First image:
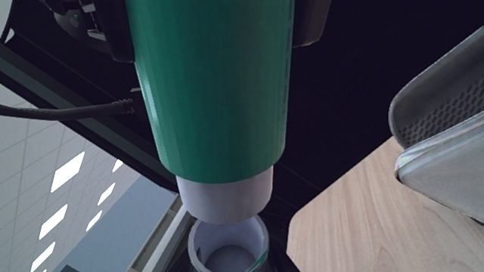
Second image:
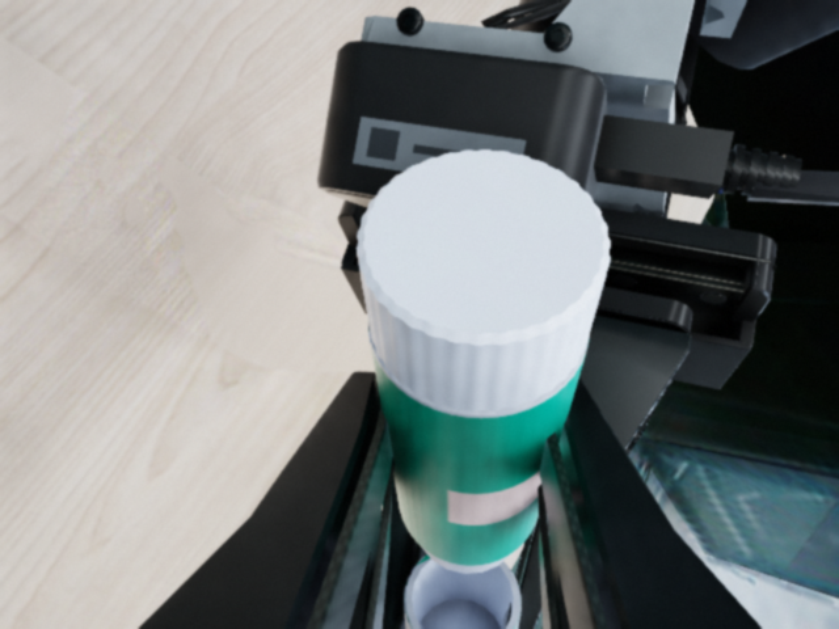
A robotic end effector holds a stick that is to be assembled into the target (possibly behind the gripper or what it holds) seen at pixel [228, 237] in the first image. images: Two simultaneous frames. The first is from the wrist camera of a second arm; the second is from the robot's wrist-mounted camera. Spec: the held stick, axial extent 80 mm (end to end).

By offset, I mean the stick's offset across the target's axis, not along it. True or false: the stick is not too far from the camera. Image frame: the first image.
True

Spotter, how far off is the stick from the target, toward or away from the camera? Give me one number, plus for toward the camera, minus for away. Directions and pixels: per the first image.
+3 mm

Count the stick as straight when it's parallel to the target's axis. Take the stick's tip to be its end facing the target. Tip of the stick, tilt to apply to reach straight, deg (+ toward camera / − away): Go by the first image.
-9°

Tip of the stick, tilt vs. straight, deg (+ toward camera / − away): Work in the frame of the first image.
9°
